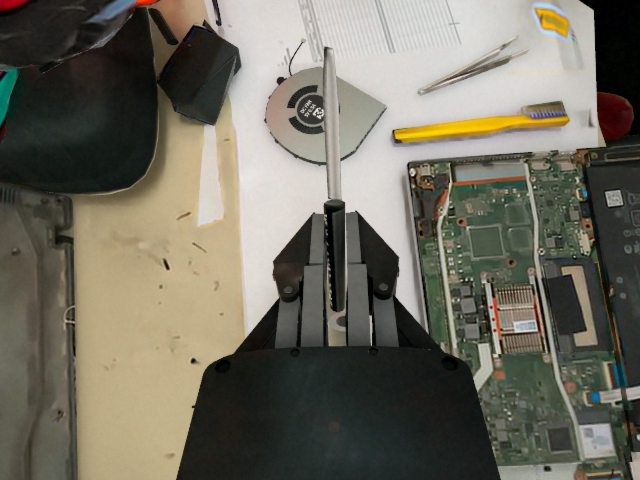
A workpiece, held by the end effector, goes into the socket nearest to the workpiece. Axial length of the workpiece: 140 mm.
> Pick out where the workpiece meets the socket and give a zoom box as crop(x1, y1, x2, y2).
crop(270, 220, 390, 340)
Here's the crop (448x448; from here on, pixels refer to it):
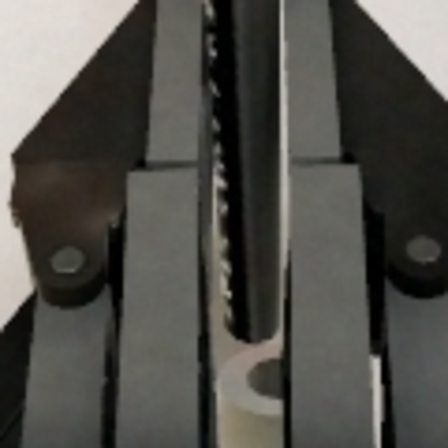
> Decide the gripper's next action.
Tilt the workpiece's back end 12° away from the viewer, pivoting on its leading end. Move the workpiece 4 mm to the right and 3 mm away from the viewer. Then guide it straight in.
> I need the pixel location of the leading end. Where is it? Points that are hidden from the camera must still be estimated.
[251, 319]
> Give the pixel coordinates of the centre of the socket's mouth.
[278, 378]
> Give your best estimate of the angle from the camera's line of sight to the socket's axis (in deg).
55
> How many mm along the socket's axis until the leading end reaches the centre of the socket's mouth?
13 mm
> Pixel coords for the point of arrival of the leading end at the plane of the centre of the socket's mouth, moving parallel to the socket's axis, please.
[254, 388]
